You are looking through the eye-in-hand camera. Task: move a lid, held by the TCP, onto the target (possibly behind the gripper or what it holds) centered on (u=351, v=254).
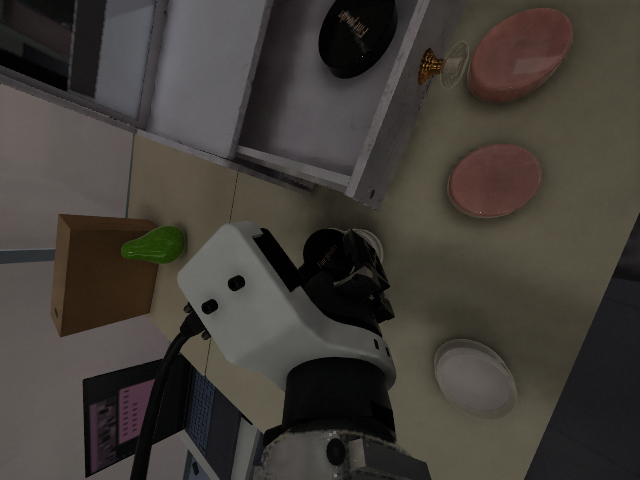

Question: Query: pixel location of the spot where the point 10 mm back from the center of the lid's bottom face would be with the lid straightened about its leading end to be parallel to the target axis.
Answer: (326, 254)

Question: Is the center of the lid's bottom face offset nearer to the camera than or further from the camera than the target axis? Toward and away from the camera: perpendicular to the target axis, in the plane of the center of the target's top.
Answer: further

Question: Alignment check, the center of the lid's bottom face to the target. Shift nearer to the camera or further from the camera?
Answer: nearer

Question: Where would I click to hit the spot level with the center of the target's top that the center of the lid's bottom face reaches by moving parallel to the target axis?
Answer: (333, 253)

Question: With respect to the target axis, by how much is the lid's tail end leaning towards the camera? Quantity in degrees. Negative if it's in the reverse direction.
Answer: +6

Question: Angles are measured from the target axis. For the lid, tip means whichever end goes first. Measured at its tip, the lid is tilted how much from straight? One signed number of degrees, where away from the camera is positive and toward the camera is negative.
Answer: +6°

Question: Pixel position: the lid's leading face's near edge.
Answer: (356, 248)

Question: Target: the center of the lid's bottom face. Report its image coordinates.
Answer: (331, 253)

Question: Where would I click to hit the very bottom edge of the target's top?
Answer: (356, 279)

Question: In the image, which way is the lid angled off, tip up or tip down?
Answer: Tip up

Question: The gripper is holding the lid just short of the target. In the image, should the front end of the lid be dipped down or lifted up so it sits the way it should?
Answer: down

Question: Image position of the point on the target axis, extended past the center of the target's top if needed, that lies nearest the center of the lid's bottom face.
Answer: (349, 255)

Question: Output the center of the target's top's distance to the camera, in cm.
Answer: 19.7 cm

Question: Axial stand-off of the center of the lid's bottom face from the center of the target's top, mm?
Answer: Can't tell exactly from this far: probably 0 to 18 mm. A closer look would settle it.
